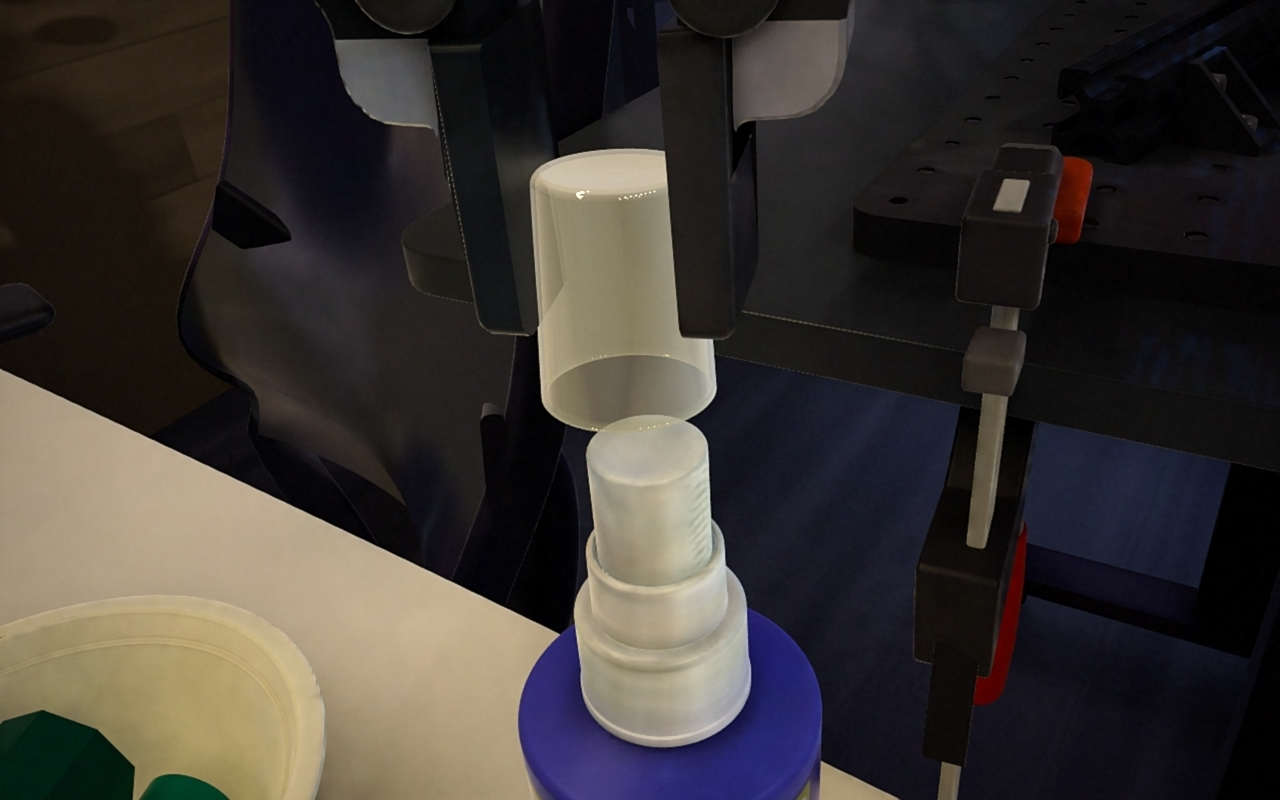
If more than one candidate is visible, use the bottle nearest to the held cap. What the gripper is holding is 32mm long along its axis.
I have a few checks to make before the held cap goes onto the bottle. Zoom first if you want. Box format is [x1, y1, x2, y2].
[400, 50, 830, 480]
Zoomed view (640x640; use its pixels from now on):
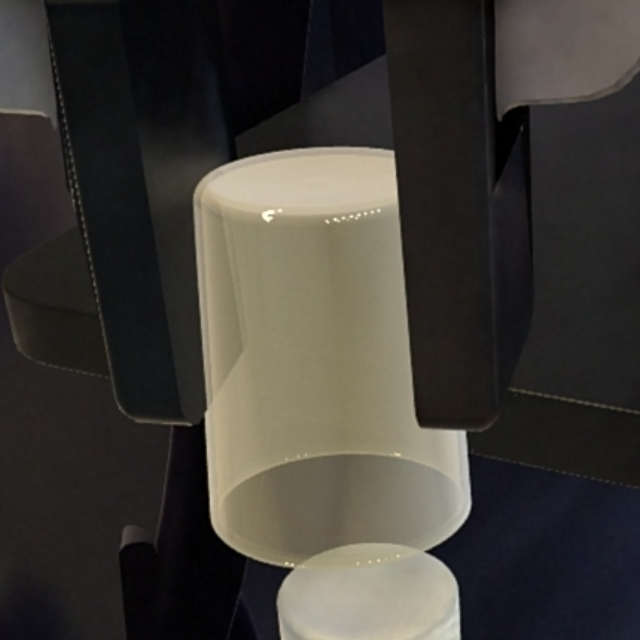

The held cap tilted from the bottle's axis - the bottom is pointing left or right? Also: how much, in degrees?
left, 2°

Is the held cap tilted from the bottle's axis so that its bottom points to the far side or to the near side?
near side

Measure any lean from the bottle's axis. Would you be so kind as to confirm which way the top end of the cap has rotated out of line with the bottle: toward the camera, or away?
Away

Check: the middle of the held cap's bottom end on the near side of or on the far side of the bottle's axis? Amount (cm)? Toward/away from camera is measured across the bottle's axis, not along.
far side, 0.4 cm

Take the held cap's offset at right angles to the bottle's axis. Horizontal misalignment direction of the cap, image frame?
left
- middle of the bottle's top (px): (366,588)
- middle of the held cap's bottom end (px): (340,506)
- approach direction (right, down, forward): [0.08, 0.84, 0.53]
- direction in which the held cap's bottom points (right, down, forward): [0.05, 0.88, 0.46]

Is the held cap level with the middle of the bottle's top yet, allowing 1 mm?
no
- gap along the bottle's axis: 0.7 cm
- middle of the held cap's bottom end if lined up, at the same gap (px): (360,525)
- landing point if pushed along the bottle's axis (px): (347,568)
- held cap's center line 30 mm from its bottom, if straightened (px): (309,203)
